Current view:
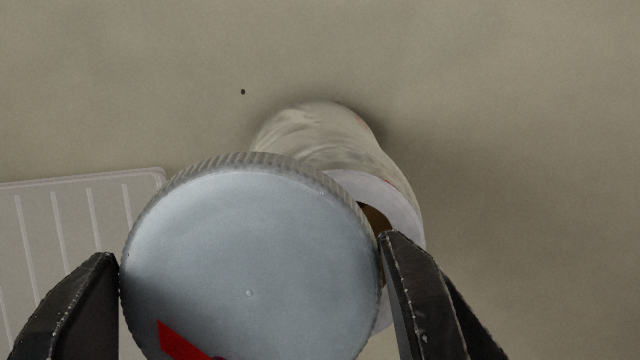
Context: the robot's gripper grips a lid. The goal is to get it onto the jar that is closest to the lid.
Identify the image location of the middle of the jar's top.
[337, 264]

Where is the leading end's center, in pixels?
[254, 274]

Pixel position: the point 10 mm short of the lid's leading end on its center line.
[249, 294]

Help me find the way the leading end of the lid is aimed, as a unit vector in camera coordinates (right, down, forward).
[0.01, -0.25, 0.97]

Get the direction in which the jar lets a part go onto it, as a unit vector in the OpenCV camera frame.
[-0.06, -0.24, 0.97]

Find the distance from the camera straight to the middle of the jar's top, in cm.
18.8 cm

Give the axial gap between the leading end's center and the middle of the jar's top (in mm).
32

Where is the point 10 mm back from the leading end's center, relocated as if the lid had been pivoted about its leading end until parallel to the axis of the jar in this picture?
[252, 294]

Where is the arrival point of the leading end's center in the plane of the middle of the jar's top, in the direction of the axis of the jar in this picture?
[257, 225]

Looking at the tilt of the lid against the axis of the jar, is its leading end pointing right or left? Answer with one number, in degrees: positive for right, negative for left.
4.0

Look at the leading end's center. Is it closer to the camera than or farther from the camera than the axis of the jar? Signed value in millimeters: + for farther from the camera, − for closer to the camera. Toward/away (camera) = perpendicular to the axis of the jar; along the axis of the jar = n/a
-12

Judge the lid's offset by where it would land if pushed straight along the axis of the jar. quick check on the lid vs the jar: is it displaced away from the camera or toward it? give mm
toward the camera, 12 mm
